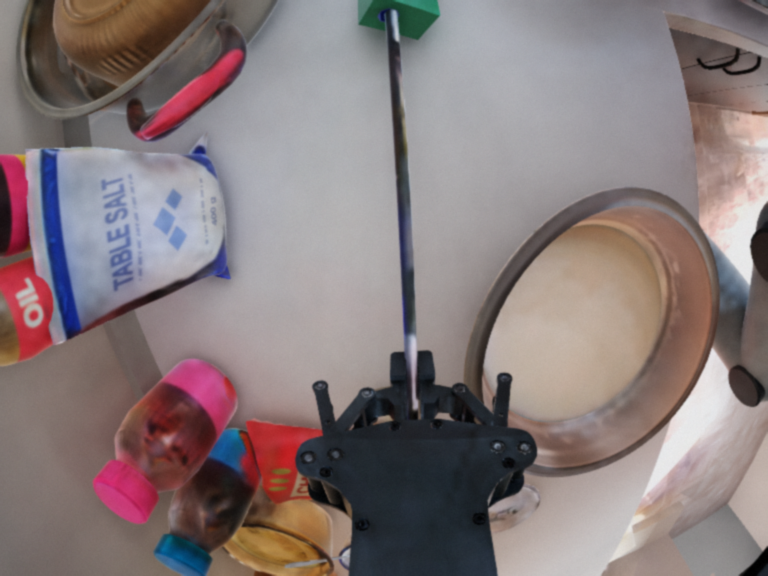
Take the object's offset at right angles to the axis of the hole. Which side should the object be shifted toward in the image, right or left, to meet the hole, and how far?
Left, 1.7 mm

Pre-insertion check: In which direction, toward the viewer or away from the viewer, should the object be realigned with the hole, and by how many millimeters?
Away from the viewer, 3.8 mm

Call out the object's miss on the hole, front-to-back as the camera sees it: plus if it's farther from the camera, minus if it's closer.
-3.8 mm
